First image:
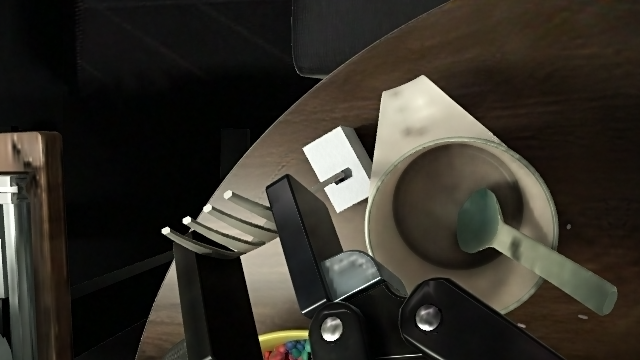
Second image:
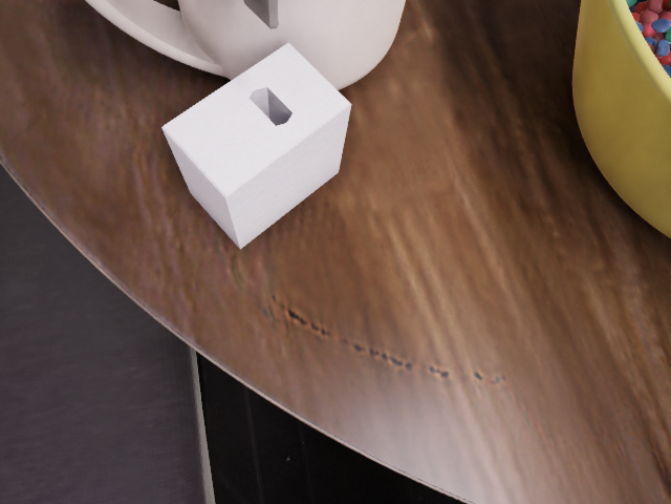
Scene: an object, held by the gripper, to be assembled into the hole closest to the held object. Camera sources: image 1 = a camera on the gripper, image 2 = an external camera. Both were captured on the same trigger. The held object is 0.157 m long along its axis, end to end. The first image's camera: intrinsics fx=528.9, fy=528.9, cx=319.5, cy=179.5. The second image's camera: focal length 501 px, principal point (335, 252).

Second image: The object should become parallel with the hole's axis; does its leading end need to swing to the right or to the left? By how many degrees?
3° right

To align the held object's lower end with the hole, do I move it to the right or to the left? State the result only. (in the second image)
Right

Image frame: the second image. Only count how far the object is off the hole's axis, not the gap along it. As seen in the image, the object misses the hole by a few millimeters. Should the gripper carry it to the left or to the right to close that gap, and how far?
To the right, 0.8 mm

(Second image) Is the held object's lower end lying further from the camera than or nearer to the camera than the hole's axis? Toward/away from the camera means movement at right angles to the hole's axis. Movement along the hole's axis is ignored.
Further

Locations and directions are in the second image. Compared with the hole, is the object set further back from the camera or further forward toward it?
Further back

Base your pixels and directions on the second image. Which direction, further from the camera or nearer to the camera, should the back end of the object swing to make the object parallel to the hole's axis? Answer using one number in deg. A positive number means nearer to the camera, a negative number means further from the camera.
3
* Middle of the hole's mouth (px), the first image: (342, 176)
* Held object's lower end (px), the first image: (336, 178)
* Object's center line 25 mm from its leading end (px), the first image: (327, 183)
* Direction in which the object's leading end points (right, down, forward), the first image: [0.20, -0.11, 0.97]
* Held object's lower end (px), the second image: (261, 15)
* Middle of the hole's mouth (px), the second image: (271, 105)
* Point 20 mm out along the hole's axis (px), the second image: (267, 53)
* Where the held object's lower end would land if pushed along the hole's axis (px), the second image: (267, 97)
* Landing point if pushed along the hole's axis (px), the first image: (347, 175)
